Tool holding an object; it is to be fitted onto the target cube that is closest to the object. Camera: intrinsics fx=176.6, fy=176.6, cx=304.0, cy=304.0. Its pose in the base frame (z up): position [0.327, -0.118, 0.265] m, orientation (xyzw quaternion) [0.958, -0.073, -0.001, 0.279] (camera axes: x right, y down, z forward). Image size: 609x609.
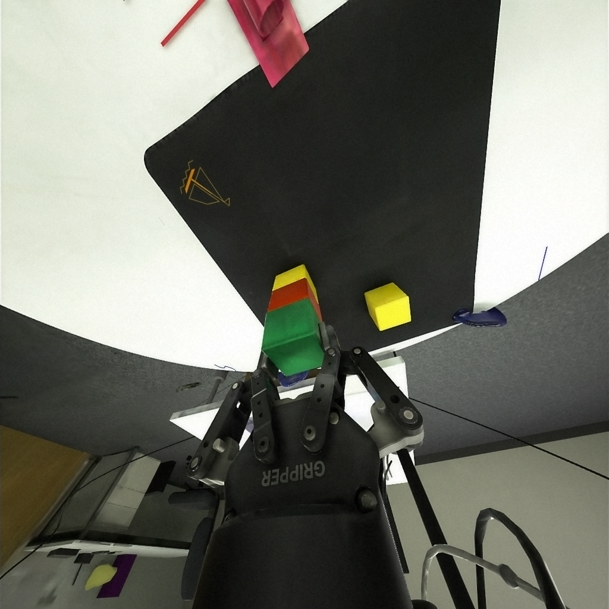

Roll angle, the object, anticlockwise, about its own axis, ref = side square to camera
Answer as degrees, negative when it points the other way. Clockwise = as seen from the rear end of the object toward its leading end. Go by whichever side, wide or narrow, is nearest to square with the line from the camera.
21
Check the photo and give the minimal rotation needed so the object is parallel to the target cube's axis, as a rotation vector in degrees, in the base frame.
[-6, -1, 0]
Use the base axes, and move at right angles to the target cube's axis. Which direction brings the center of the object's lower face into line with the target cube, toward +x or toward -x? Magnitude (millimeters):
-x, 0.4 mm
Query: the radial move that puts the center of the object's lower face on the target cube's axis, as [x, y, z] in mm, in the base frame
[-0.4, -2.9, 0.0]
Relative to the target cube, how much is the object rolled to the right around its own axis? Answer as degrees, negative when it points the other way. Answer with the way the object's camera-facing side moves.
1
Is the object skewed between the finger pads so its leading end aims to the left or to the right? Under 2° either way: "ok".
ok
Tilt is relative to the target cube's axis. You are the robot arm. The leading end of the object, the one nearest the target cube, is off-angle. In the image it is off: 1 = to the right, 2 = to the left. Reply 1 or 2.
2
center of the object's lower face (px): (296, 319)
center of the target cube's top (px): (296, 320)
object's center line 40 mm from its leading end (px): (297, 348)
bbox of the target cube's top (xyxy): [267, 295, 323, 341]
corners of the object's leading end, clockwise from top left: (265, 311), (308, 296), (323, 327), (285, 339)
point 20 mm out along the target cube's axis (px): (296, 331)
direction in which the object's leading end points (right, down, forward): [-0.07, -0.61, 0.79]
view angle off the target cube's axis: 37°
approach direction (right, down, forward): [-0.04, -0.53, 0.84]
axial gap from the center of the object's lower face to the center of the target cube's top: 3.1 mm
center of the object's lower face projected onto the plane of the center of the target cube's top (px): (296, 318)
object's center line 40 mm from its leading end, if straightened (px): (296, 346)
